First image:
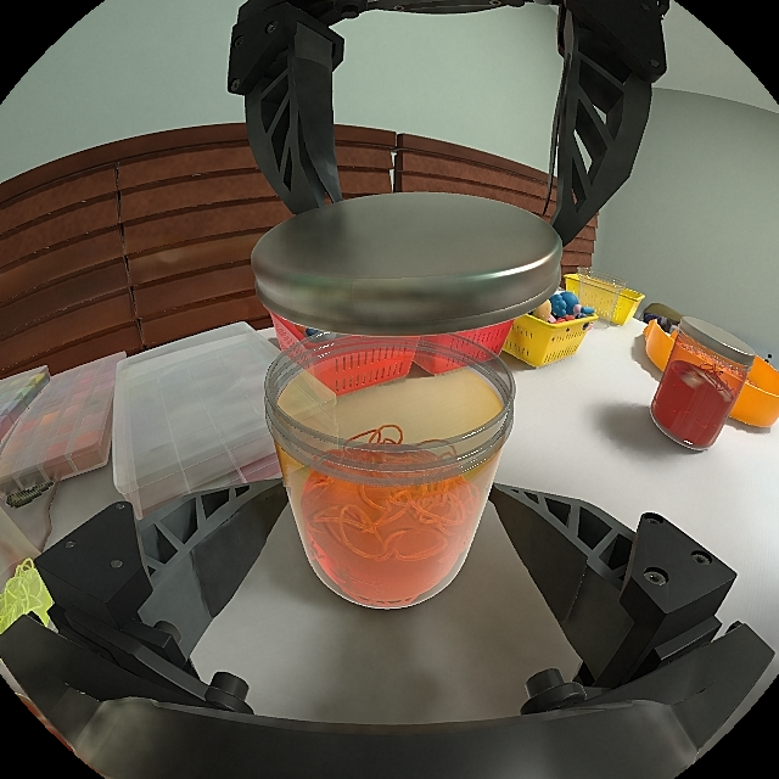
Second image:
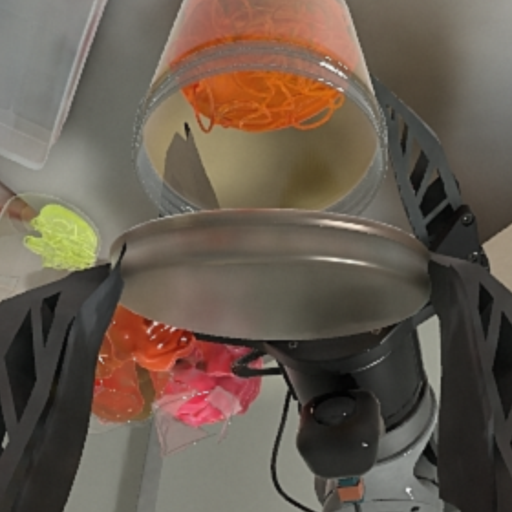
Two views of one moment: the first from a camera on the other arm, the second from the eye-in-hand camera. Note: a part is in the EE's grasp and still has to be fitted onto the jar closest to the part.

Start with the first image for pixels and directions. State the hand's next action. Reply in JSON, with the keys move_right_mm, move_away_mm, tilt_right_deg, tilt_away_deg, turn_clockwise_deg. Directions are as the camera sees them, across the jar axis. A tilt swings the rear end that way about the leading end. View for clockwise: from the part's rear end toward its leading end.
{"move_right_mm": -3.7, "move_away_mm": 2.2, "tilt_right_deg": 5, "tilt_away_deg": 13, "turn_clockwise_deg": 0}
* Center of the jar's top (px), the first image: [390, 364]
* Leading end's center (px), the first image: [406, 252]
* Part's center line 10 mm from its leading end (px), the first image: [404, 218]
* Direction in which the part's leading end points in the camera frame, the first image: [0.07, 0.71, 0.70]
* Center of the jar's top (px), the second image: [258, 176]
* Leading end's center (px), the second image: [269, 277]
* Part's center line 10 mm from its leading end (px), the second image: [267, 313]
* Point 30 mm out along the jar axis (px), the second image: [254, 254]
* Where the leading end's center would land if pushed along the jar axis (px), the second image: [272, 178]
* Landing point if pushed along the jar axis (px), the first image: [402, 368]
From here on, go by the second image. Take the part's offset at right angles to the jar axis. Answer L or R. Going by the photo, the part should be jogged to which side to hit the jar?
L
